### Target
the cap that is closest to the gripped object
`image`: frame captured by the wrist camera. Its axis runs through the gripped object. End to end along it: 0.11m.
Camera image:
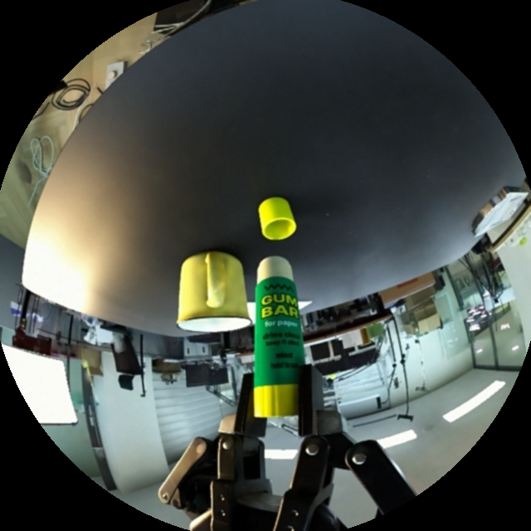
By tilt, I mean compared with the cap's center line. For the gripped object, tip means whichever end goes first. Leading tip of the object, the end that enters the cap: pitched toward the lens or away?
Away

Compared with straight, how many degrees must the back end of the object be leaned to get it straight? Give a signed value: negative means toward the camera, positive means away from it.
+17.3°

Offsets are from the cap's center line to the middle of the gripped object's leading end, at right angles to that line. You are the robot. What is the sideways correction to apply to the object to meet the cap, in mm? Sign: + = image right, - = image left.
+10.9 mm

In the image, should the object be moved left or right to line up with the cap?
Right

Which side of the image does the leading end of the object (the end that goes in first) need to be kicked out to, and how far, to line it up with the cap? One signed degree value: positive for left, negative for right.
4.4°
